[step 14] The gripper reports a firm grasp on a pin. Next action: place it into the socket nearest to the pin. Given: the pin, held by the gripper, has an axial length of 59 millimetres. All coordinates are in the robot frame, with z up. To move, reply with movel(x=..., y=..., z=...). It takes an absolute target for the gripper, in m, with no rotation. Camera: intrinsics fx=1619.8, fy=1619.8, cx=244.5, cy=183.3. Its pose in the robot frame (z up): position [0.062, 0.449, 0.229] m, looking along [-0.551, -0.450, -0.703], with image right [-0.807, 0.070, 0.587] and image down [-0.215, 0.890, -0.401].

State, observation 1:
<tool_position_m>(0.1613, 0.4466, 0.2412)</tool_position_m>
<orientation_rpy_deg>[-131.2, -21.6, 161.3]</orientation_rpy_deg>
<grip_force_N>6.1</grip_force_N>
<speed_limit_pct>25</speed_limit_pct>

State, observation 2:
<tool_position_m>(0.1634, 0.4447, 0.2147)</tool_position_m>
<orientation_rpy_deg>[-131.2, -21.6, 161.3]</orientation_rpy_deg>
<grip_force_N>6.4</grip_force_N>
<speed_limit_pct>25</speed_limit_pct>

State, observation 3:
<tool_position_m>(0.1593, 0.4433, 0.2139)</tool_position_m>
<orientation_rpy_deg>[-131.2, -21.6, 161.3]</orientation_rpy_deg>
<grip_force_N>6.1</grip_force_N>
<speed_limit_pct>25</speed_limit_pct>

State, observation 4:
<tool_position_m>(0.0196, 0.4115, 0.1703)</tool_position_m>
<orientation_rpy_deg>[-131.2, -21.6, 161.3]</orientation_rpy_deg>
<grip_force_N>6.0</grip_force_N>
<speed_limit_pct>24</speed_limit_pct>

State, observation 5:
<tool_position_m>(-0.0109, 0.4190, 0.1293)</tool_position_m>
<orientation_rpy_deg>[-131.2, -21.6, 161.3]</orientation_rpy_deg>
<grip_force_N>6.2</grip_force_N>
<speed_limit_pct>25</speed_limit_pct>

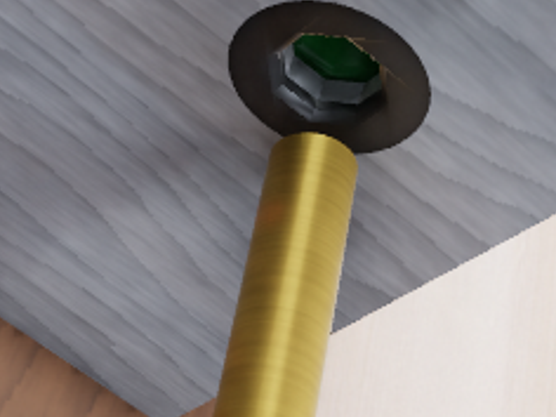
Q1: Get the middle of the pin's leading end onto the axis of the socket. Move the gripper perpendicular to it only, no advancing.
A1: movel(x=-0.0068, y=0.4171, z=0.1359)

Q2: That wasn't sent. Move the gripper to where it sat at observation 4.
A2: movel(x=0.0196, y=0.4115, z=0.1703)
